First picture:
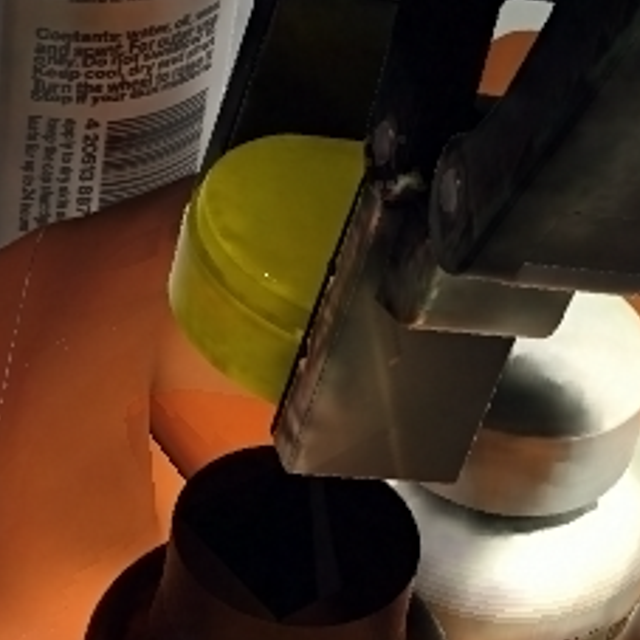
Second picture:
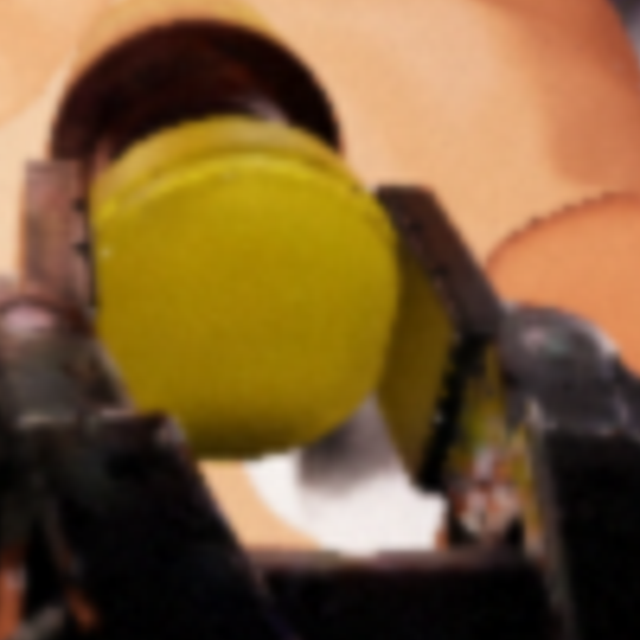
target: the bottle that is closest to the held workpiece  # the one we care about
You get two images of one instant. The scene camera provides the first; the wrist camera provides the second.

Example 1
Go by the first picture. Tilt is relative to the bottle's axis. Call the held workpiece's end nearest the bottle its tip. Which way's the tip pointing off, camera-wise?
Toward the camera.
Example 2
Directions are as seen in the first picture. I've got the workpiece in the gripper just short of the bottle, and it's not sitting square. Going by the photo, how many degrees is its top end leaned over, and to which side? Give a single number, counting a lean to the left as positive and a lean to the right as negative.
-7.0°
